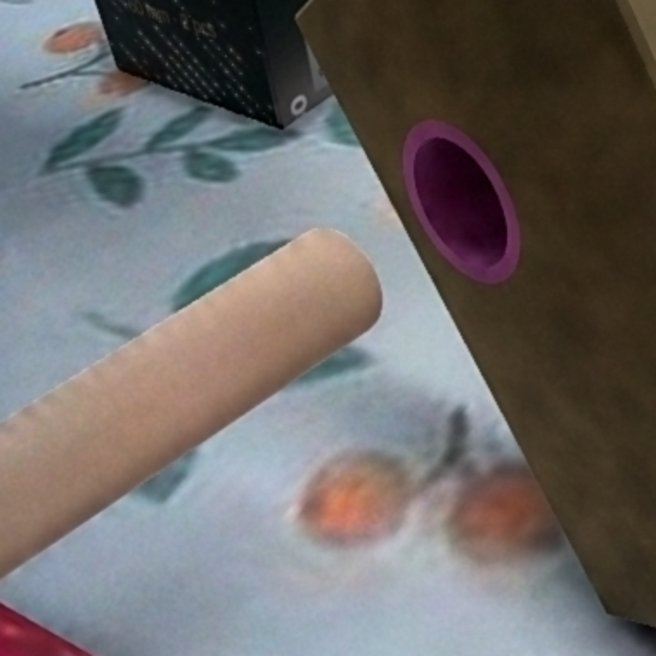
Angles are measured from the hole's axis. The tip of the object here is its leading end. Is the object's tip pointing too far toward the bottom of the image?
No
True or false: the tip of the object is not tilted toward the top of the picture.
False
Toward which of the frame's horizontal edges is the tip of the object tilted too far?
Toward the top edge
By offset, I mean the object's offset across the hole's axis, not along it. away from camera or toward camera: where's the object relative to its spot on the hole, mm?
away from camera, 4.4 mm
